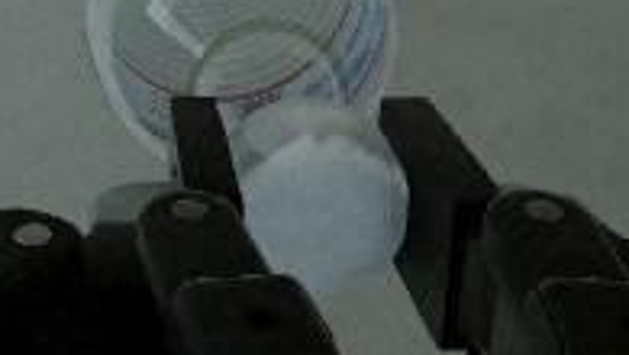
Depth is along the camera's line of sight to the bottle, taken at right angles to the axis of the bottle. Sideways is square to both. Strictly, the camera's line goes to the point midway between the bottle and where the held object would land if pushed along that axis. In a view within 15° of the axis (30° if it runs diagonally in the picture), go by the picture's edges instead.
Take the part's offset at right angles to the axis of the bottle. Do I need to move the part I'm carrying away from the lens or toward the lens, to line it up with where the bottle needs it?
I need to move it toward the lens.
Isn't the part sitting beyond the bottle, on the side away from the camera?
Yes
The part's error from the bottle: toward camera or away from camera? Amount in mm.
Away from camera, 6.7 mm.
